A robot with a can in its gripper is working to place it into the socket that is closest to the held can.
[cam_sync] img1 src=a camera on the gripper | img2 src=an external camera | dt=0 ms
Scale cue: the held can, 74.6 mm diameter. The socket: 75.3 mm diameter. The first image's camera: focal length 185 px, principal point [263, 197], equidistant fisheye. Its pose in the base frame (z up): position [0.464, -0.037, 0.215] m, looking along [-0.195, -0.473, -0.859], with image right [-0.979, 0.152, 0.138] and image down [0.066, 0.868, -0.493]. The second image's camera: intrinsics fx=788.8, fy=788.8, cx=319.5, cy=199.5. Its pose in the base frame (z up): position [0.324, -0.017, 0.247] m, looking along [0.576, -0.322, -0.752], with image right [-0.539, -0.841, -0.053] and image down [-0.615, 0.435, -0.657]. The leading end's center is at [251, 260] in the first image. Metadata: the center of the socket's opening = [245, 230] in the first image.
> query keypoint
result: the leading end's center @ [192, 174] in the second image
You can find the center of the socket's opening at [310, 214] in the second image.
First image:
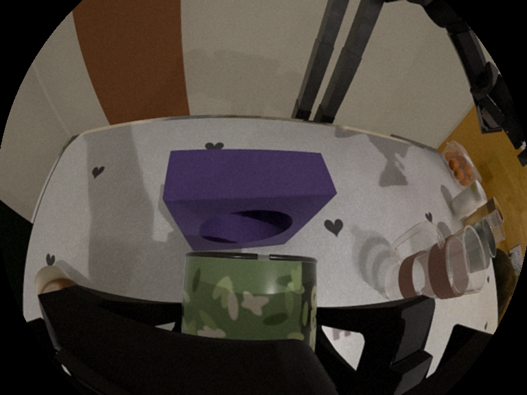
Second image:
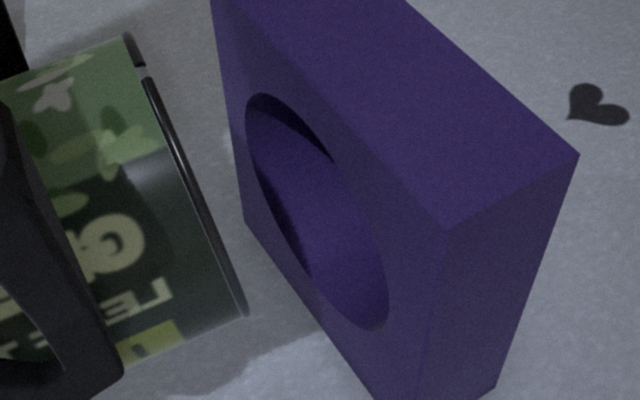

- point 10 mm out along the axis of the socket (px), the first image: [247, 242]
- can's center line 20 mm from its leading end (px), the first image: [249, 294]
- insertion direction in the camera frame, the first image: [-0.15, -0.87, 0.47]
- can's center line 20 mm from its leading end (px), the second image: [113, 207]
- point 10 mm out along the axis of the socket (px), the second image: [280, 230]
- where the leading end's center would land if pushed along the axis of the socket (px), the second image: [298, 124]
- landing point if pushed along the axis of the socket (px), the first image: [244, 213]

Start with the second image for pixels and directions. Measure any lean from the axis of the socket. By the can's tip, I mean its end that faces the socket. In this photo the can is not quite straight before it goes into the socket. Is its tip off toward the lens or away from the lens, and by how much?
Toward the lens, 11°

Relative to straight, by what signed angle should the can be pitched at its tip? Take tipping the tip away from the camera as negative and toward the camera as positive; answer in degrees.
-11°

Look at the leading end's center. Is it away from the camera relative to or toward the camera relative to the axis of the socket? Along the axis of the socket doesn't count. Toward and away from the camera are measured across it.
toward

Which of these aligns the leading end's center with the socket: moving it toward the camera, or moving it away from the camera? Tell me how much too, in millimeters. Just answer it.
24.0 mm away

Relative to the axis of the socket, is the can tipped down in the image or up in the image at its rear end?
up

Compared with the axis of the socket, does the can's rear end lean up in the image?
yes

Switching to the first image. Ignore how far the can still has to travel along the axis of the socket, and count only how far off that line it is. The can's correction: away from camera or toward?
Away from the camera.

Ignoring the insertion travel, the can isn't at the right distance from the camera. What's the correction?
Move it farther from the camera.
